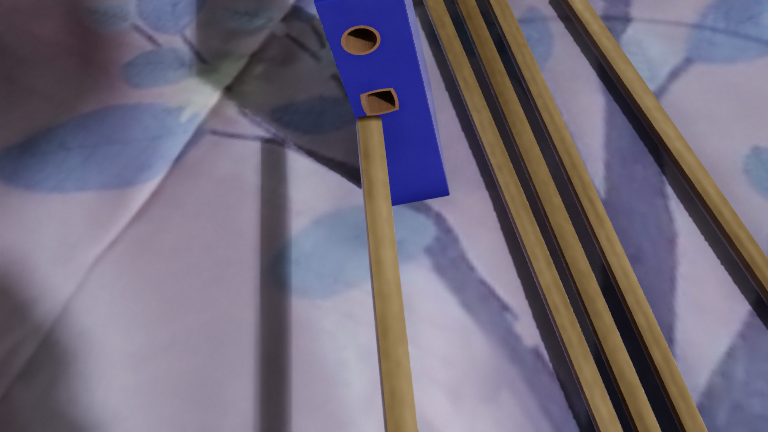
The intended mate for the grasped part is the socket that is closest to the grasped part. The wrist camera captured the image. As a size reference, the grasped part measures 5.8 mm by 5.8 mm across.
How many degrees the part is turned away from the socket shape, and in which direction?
13° clockwise

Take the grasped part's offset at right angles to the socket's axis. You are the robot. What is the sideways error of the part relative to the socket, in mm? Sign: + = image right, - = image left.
-3.1 mm

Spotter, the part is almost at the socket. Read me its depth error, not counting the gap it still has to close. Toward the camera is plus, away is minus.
+3.6 mm

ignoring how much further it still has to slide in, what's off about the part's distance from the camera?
it's too close

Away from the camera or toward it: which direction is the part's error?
Toward the camera.
